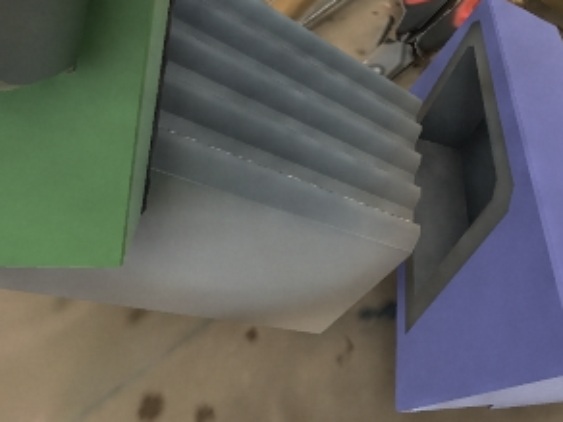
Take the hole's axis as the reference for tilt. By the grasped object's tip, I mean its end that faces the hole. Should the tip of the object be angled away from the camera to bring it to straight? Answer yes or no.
no
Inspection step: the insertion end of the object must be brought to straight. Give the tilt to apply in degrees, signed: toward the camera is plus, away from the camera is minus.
11°
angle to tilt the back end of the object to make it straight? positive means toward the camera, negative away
-11°
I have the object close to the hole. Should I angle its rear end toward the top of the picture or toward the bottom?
Bottom
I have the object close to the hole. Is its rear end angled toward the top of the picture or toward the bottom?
Top
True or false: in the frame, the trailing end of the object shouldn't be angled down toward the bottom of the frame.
False
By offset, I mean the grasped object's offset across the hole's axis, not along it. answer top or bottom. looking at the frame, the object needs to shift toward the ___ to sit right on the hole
top
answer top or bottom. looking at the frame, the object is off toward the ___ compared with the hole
bottom
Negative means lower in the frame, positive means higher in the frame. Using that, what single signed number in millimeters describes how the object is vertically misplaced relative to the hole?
-11.5 mm
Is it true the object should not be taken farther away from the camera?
Yes
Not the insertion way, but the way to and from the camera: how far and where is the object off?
11.1 mm too far from the camera
